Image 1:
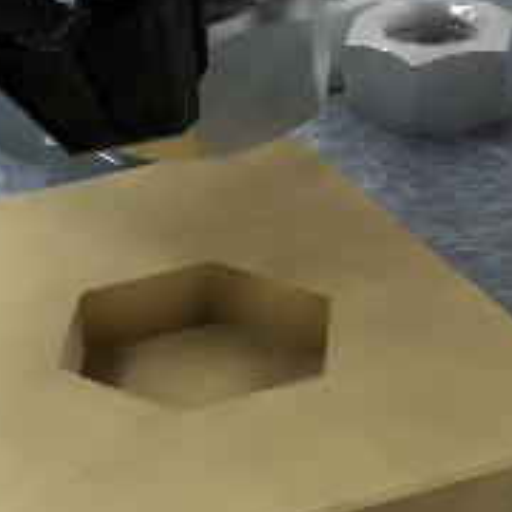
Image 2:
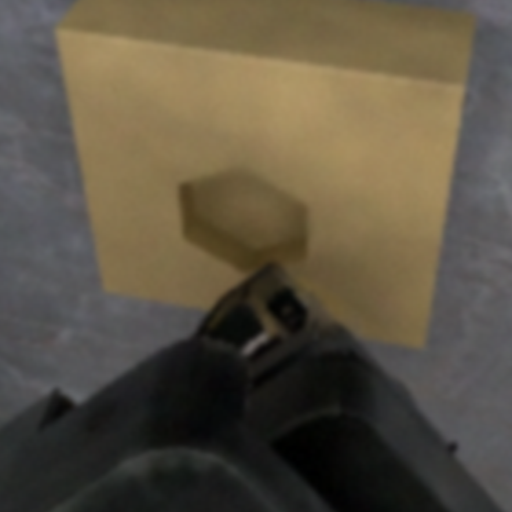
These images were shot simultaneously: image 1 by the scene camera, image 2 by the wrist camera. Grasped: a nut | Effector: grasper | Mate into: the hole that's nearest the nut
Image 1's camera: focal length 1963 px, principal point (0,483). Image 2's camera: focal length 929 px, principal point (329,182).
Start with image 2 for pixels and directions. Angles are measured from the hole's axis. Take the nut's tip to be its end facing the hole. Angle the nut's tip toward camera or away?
toward

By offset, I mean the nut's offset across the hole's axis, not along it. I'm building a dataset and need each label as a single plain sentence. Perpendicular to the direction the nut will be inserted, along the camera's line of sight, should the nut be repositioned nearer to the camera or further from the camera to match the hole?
It should be repositioned nearer to the camera.

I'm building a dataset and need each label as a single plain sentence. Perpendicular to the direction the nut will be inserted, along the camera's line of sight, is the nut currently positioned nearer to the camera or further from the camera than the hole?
It is positioned further from the camera.
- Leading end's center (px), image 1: (214,108)
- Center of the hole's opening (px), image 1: (196,331)
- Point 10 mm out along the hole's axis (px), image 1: (193,244)
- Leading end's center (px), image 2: (300,326)
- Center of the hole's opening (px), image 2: (243,222)
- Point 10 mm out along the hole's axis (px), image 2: (229,257)
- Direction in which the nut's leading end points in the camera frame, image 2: [0.18, -0.53, 0.83]
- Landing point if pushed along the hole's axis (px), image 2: (317,267)
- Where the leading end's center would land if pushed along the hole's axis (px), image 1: (218,248)
